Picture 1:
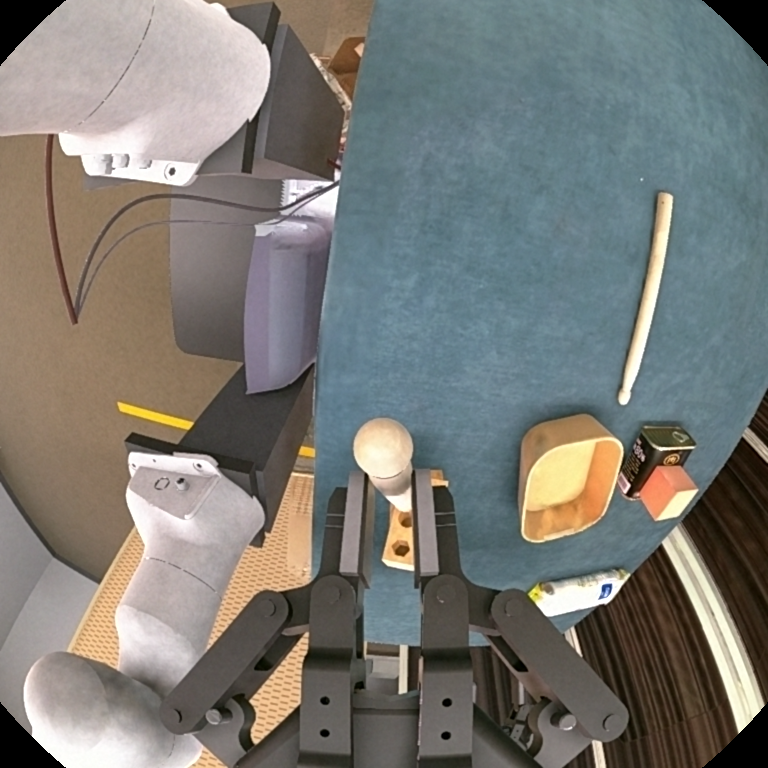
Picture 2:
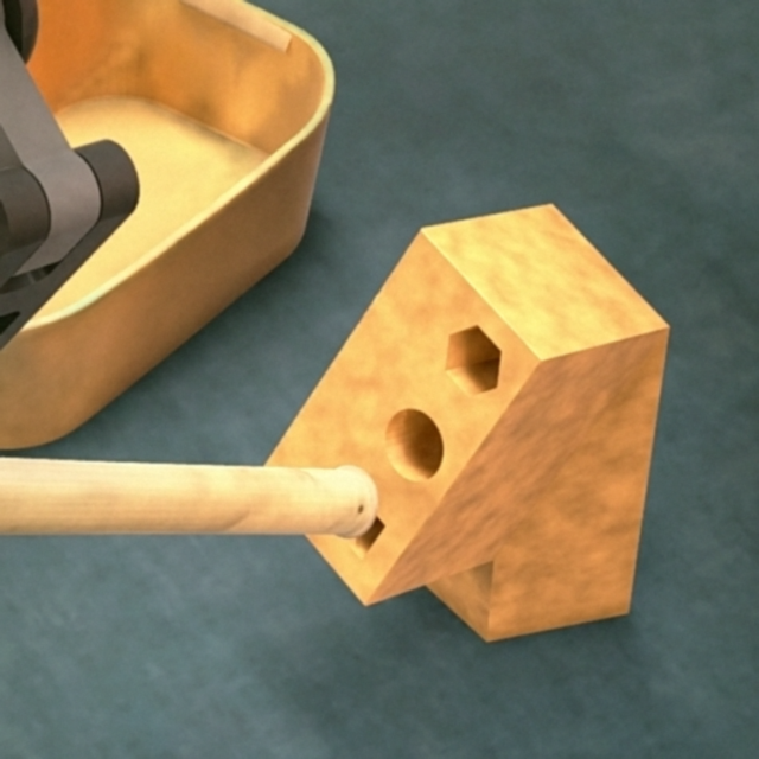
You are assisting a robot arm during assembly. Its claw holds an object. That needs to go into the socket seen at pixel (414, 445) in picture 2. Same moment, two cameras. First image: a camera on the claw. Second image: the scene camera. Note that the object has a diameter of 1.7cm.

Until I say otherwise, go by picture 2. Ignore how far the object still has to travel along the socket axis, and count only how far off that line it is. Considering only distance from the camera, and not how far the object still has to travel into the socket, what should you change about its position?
Move it closer to the camera
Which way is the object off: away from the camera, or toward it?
away
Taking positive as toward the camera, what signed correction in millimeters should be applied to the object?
+6.2 mm
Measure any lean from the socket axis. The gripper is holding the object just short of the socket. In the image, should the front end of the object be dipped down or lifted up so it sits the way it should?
up
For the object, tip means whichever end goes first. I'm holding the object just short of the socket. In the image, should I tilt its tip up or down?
Up
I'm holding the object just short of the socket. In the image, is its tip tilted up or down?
Down
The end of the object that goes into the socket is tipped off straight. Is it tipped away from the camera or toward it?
away
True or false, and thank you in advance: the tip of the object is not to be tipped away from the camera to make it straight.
True
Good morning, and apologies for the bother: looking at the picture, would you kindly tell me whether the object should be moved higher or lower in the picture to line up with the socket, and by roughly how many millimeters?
Higher, by 8.5 mm
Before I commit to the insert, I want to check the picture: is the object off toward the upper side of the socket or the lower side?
It's off toward the lower side in the picture.
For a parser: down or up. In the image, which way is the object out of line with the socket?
down
